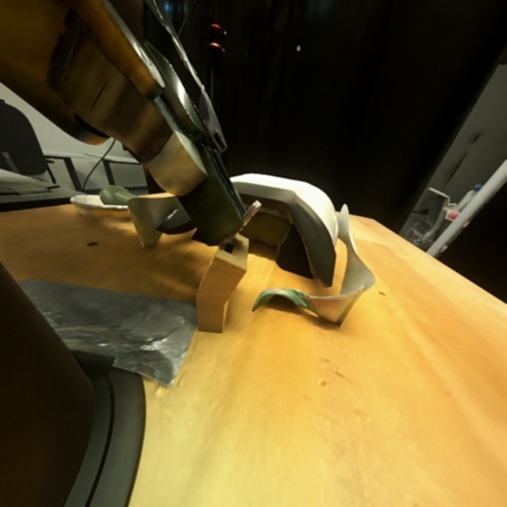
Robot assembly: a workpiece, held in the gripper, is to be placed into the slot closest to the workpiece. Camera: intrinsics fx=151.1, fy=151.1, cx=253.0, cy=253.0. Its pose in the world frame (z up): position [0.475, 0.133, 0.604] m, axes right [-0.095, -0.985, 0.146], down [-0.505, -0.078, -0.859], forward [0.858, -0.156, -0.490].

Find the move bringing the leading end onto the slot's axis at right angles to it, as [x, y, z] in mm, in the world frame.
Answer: [-3.6, -1.6, -0.6]
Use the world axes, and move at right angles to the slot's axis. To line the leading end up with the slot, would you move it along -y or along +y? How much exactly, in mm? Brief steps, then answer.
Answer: Move right ≈ 2.4 mm, along [-0.17, -0.92, -0.36]
Move to the far side ≈ -3.2 mm, along [0.98, -0.16, -0.06]
y: 2.4 × -0.92 + -3.2 × -0.16 = -1.7 mm
Final answer: -y, 1.7 mm
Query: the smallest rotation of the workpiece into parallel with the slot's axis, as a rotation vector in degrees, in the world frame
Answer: [-10, 2, 1]
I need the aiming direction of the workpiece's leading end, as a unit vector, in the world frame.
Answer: [0.04, 0.52, -0.85]
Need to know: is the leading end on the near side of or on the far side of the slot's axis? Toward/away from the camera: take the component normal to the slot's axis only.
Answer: far side
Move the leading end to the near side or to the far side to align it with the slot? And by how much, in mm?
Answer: near side, 3.2 mm
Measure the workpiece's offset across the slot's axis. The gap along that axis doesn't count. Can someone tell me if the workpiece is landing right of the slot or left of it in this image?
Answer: It's landing left of it.
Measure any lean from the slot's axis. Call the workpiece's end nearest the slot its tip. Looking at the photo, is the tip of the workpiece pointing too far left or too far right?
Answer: It's pointing too far left.
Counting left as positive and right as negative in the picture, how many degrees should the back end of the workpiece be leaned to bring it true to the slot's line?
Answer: 10°
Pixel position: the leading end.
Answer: (229, 238)
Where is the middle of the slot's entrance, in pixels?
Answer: (229, 248)
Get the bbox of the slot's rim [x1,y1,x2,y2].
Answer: [223, 242, 234, 254]
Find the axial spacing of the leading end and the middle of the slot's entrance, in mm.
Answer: 3.5 mm
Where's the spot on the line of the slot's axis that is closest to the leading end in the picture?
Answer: (232, 242)
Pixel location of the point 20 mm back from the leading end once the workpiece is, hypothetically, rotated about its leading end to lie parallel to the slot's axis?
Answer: (247, 204)
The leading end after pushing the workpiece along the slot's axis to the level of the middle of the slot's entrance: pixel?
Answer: (226, 243)
